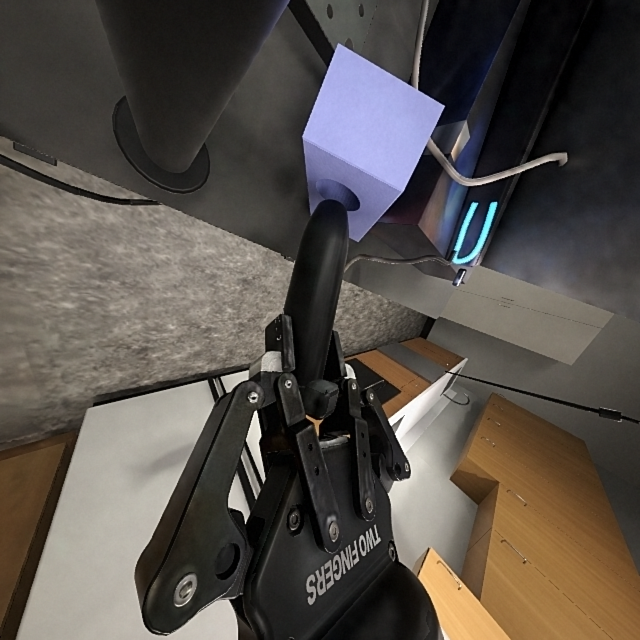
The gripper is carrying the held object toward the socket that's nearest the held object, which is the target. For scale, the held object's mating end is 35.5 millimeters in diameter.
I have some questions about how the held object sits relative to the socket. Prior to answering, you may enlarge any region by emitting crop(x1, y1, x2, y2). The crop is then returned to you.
crop(160, 110, 430, 380)
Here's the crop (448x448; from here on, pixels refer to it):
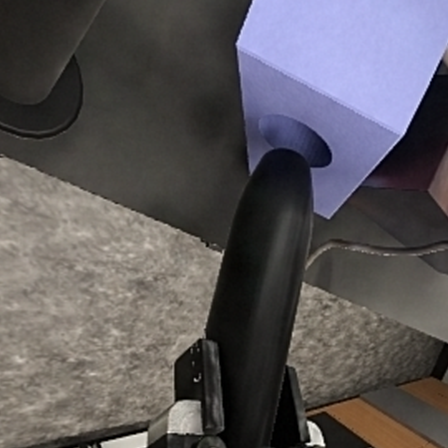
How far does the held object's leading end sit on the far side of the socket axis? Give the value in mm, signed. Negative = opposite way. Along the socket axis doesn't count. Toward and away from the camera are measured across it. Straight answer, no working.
5.1
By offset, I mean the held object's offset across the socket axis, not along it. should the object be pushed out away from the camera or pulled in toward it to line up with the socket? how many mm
pulled in toward the camera, 5.1 mm
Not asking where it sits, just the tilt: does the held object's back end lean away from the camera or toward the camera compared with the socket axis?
toward
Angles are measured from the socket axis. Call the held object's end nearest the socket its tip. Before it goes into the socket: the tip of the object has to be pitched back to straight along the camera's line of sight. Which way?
Toward the lens
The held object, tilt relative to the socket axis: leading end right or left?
left
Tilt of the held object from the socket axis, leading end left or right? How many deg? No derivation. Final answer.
10° left
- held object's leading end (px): (286, 165)
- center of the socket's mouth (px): (295, 143)
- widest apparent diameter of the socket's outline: 83 px
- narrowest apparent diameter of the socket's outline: 38 px
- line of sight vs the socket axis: 67°
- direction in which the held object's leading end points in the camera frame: [0.21, -0.97, 0.13]
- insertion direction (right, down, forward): [0.42, -0.90, -0.16]
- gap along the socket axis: 8.7 mm
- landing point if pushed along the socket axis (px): (293, 148)
